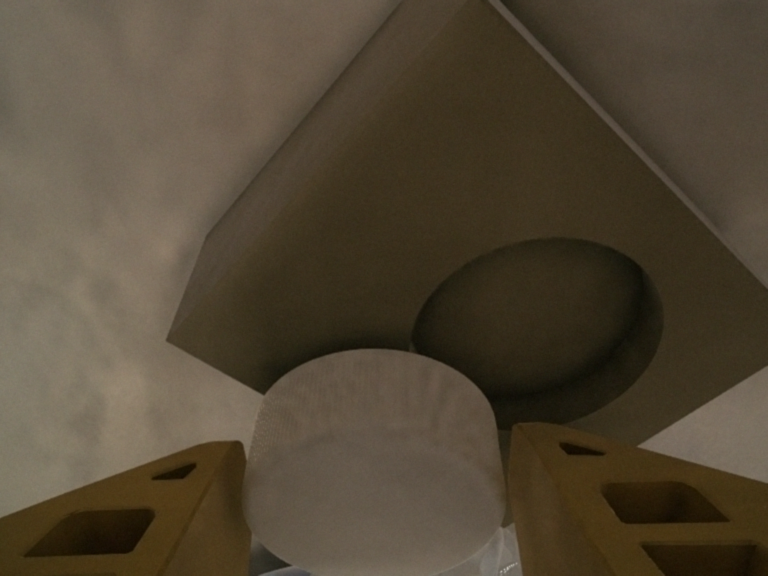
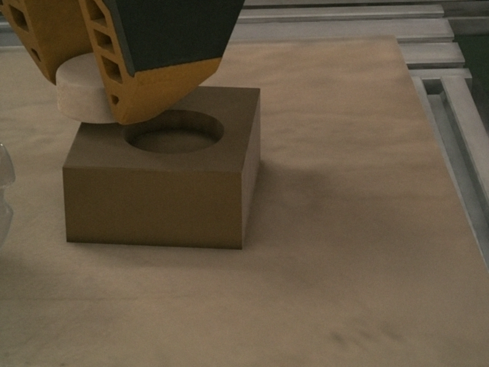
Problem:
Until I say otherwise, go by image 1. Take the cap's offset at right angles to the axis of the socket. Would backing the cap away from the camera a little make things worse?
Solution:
Yes
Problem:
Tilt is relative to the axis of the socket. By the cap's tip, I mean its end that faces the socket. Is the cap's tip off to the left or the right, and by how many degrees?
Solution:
The right, 1.9°
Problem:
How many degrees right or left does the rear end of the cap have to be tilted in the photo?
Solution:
1.9° right.
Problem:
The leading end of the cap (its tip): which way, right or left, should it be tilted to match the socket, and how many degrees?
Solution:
Left, 1.9°
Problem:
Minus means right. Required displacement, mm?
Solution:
-25 mm
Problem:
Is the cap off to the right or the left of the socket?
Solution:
It's off to the left.
